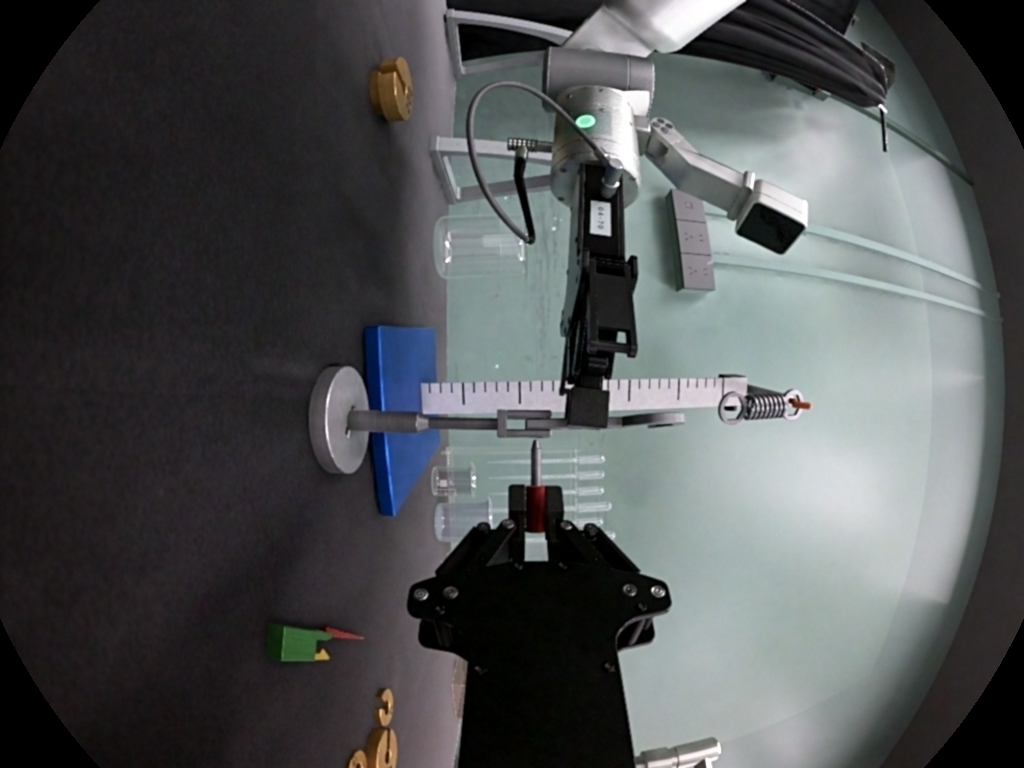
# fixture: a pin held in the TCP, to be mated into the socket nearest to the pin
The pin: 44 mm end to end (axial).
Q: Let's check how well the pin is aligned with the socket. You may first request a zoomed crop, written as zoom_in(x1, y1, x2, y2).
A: zoom_in(490, 420, 590, 520)
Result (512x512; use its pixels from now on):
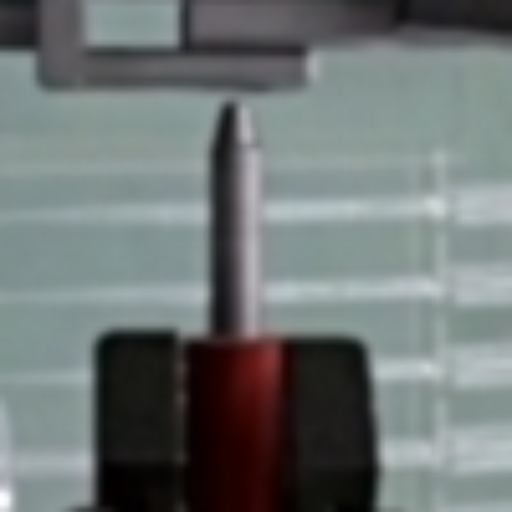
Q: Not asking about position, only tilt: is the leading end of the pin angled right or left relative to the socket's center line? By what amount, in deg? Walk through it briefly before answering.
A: Leading end at (236, 102)
30 mm back along its center line: (234, 426)
If it were straight, that would be at (233, 426)
The difference has a component of 0.9 px right
At about 10.93 px/mm, that's 0.9 / 10.93 = 0.1 mm
Its back end leans asin(0.1 / 30) = 0° that way
Final answer: 0 degrees
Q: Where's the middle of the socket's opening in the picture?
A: (238, 89)
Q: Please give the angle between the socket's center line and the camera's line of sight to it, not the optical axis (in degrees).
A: 87
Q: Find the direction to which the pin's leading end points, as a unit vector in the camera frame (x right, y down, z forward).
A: [0.01, -0.98, 0.19]
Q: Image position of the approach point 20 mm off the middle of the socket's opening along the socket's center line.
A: (237, 299)
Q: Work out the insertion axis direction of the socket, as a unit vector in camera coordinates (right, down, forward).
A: [0.01, -0.98, 0.19]
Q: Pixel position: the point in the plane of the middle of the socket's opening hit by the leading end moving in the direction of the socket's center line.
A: (236, 85)
